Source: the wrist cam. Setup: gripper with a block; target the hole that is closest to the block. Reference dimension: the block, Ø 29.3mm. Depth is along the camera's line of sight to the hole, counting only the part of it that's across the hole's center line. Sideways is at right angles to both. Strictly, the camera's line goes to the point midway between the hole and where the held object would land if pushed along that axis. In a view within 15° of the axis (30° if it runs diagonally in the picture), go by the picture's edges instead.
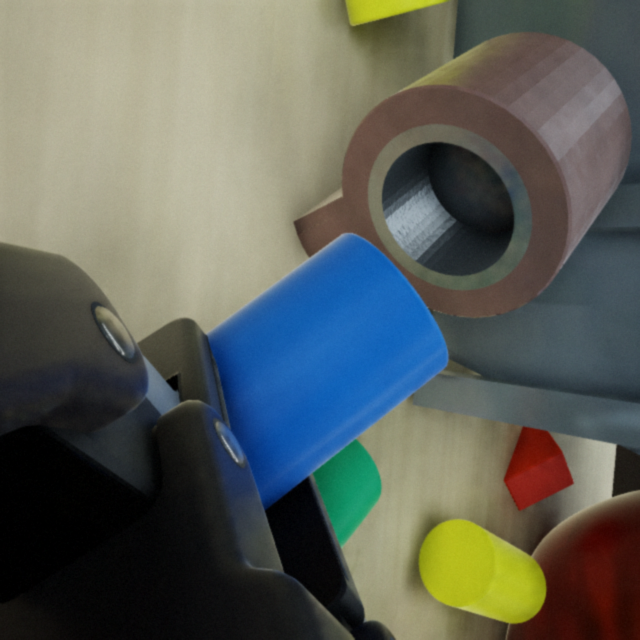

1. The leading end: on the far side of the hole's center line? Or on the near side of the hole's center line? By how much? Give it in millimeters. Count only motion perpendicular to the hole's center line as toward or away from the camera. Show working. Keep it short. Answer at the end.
Leading end at (394, 299), hole at (444, 212)
Gap along the axis ≈ 36.3 mm
Pushed straight in, it lands at (477, 215)
Its miss has a component of 21.4 px to the near side
Scale that way ≈ 3.97 px/mm
Offset = 21.4 / 3.97 = 5.4 mm
=> Near side, 5.4 mm
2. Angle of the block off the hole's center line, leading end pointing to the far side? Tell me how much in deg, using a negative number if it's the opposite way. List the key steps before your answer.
If it were straight, the block would be seen about 44° from end-on
It's seen about 75° from end-on
Its back end leans 75 - 44 = 31° to the far side, so its leading end points to the near side
=> -31
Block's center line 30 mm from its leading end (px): (256, 404)
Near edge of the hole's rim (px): (490, 165)
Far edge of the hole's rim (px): (404, 251)
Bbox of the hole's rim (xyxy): [382, 142, 514, 275]
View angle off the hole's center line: 35 degrees
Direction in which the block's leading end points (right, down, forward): [0.79, -0.59, 0.15]
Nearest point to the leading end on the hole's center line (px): (357, 292)
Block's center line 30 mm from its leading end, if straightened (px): (294, 401)
